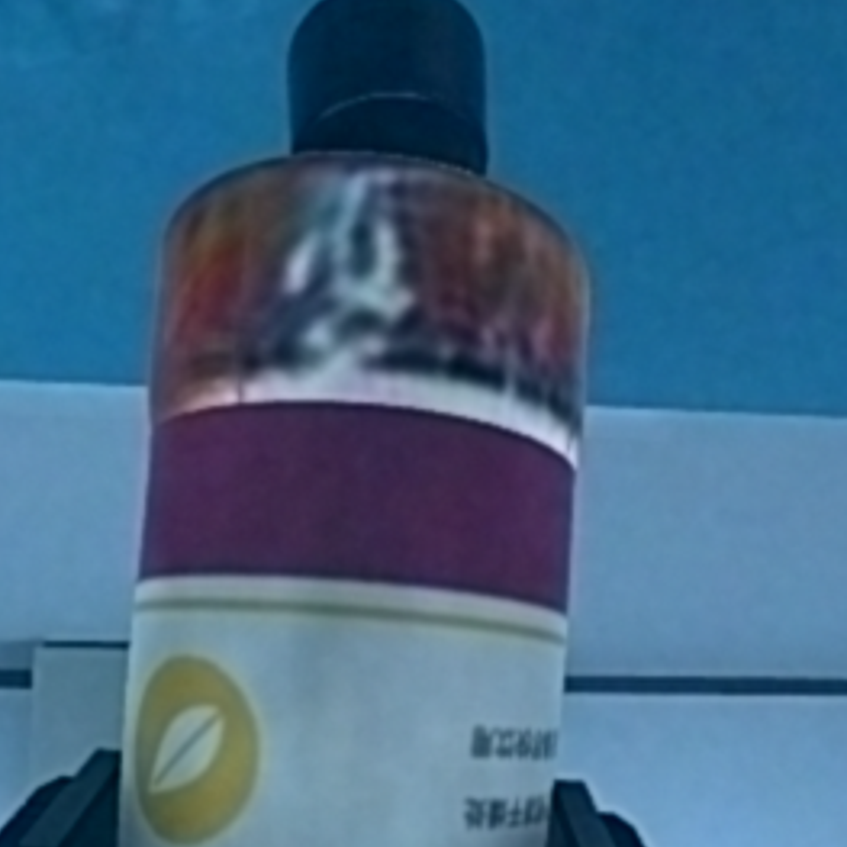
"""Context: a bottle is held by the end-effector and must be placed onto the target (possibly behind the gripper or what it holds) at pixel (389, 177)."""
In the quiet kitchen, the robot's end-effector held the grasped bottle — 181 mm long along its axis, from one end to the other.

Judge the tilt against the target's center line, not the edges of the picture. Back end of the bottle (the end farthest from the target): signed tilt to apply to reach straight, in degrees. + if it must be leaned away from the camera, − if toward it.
-13°

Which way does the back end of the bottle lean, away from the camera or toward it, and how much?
Away from the camera, 13 degrees.

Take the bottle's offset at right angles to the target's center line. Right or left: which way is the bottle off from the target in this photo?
It's off to the left.

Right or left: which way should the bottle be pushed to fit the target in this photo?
It should be pushed to the right.

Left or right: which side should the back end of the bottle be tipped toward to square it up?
Right

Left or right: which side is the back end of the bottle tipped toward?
Left

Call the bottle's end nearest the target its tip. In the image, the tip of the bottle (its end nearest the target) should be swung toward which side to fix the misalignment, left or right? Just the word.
left
